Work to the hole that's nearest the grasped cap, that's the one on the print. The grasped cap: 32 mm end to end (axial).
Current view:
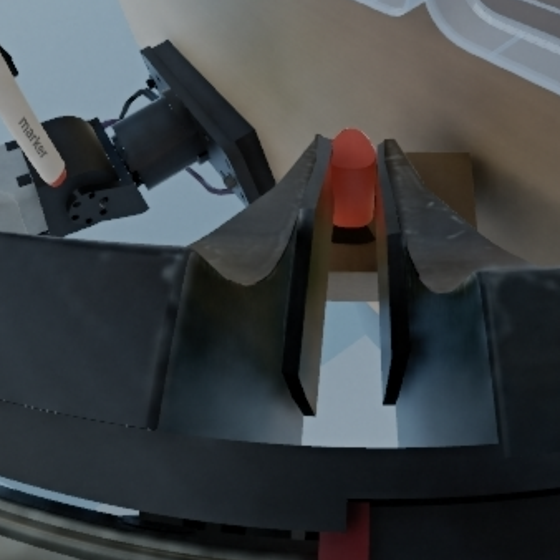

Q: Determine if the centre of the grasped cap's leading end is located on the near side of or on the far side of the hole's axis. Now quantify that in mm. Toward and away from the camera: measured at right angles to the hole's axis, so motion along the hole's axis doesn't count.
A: 2.1 mm to the far side

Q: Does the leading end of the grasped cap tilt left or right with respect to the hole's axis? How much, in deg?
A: 0°
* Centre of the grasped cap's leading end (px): [350, 209]
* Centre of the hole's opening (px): [350, 218]
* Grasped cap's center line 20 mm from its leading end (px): [350, 175]
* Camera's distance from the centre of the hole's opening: 16.8 cm
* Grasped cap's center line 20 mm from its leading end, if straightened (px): [350, 174]
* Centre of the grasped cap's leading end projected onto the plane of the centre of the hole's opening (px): [350, 212]
